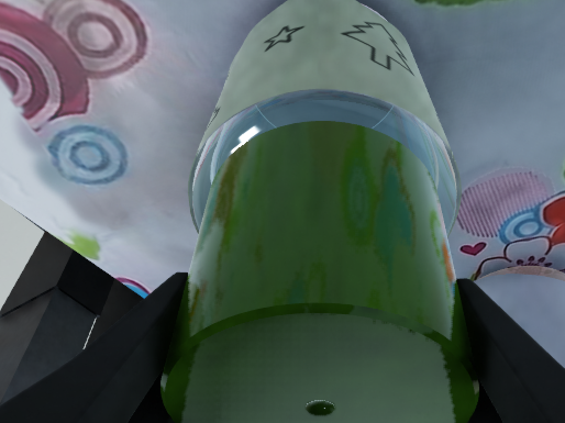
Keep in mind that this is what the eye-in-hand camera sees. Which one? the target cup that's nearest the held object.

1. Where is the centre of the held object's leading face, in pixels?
(323, 217)
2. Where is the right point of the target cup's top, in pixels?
(454, 217)
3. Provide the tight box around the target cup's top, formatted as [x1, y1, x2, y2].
[194, 107, 454, 301]
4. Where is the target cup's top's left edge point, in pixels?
(194, 217)
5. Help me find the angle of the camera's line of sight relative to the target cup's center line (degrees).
42°
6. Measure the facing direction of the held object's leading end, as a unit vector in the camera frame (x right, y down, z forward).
[0.00, -0.62, 0.79]
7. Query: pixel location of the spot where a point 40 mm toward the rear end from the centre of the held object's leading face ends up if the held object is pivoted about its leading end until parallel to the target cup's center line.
(323, 376)
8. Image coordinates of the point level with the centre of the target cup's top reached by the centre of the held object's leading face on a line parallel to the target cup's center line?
(323, 195)
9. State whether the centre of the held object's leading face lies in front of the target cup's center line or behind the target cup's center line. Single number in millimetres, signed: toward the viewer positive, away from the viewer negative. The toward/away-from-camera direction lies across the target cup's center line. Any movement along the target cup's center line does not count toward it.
7.0
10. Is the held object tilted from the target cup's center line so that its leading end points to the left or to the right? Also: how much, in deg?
Right, 1°
